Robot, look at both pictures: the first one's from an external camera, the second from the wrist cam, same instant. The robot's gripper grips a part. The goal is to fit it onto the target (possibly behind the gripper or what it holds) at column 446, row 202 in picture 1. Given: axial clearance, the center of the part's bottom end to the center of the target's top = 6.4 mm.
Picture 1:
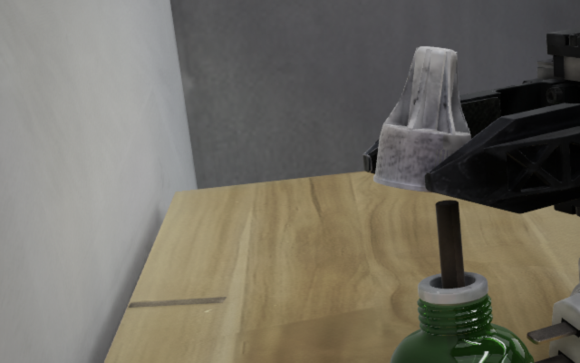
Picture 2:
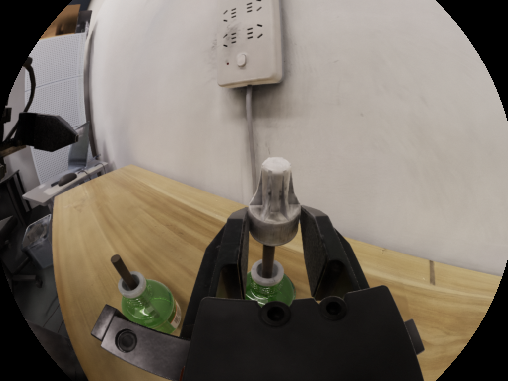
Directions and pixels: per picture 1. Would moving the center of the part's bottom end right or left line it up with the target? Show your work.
Bottom at [420, 185], target at [446, 202]
Gap along the axis ≈ 6.4 mm
Pushed straight on, it lands at [422, 206]
Its miss has a component of 25.1 px left
Scale that way ≈ 3.36 px/mm
Offset = 25.1 / 3.36 = 7.5 mm
So: Right

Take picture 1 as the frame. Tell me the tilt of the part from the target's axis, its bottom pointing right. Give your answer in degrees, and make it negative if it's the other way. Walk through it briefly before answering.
Bottom at [420, 185]
30 mm back along its center line: [432, 85]
If it were straight, that would be at [410, 86]
The difference has a component of 21.5 px right
At about 3.43 px/mm, that's 21.5 / 3.43 = 6.3 mm
Its back end leans asin(6.3 / 30) = 12° that way, so its bottom points left
So: -12

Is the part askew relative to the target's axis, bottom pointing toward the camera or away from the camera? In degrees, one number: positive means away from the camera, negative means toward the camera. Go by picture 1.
-6

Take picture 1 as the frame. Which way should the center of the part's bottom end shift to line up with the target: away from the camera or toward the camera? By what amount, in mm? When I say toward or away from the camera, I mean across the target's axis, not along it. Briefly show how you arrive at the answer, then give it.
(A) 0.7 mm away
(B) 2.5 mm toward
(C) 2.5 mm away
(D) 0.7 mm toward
Picture 1: bottom at [420, 185], target at [446, 202]
Picture 2: bottom at [273, 225], target at [269, 242]
Let g be the gap along the axis, d the offset away from picture 1's camera, and s the offset to the right in picture 1
s ≈ -7.5 mm
In picture 1 it looks 5.6 mm out along the axis: 0.97 g + 0.24 d = 5.6
In picture 2 it looks 1.6 mm across the axis (right is positive): 0.86 d - 0.5 s = 1.6
Solving: g = 6.4 mm, d = -2.5 mm
So: C
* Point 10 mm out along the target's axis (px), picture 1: [444, 170]
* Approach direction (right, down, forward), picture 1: [0.11, 0.97, 0.21]
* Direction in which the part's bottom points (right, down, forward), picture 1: [-0.11, 0.99, 0.12]
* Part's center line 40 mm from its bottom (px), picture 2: [276, 164]
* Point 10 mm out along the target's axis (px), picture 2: [270, 228]
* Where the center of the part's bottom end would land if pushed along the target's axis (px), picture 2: [272, 234]

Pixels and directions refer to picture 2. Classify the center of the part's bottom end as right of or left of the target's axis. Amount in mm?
Right, 1.6 mm

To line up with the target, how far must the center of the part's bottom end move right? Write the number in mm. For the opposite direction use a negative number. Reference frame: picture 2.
-1.6
